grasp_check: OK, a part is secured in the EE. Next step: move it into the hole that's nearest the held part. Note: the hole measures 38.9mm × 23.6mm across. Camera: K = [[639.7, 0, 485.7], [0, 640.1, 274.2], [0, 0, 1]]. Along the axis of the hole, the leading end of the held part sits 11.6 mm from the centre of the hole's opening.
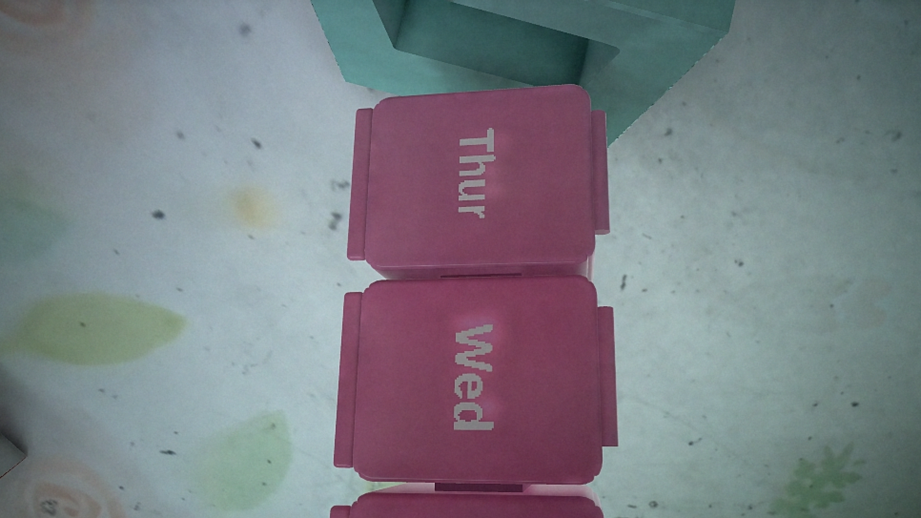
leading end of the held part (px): [488, 123]
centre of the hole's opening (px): [488, 46]
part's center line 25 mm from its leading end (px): [488, 268]
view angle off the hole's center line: 67°
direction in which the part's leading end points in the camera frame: [0.01, -0.97, 0.25]
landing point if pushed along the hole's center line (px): [504, 57]
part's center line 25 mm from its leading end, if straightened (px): [453, 269]
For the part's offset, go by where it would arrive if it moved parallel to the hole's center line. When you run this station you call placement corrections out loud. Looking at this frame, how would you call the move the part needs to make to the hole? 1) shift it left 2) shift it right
1
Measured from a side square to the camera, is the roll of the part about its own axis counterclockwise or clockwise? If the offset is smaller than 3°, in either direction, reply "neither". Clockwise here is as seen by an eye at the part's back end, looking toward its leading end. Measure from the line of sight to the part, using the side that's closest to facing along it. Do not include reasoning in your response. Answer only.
counterclockwise
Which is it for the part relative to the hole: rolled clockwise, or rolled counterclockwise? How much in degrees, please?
14° counterclockwise
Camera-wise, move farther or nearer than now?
Nearer
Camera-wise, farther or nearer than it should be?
Farther
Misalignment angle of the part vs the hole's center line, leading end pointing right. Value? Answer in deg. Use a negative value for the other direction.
-12
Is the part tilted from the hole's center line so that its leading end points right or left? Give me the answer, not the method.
left
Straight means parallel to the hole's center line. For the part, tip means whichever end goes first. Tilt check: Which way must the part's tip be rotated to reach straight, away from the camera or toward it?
The tip must be rotated 12° toward the camera.
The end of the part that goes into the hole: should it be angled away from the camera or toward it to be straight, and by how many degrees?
Toward the camera, 12°
